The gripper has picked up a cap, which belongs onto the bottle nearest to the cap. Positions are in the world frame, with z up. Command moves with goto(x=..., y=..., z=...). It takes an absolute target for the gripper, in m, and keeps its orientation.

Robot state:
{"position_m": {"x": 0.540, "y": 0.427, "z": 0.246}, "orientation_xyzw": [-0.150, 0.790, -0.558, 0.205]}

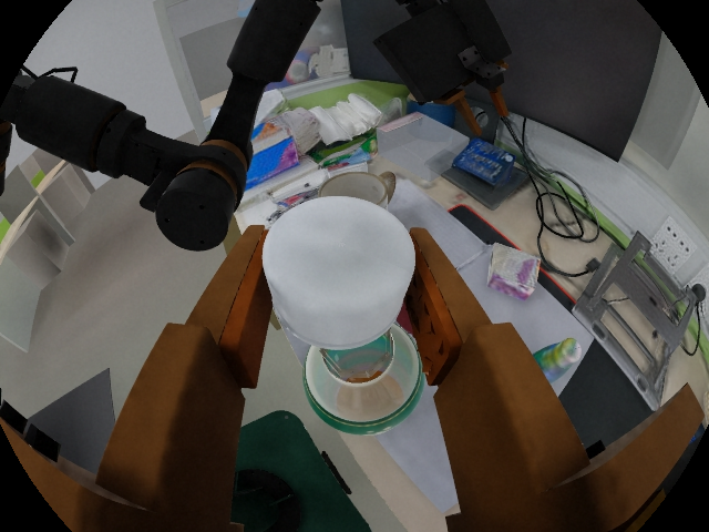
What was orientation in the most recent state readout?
[-0.150, 0.790, -0.558, 0.205]
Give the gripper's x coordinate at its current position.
0.540
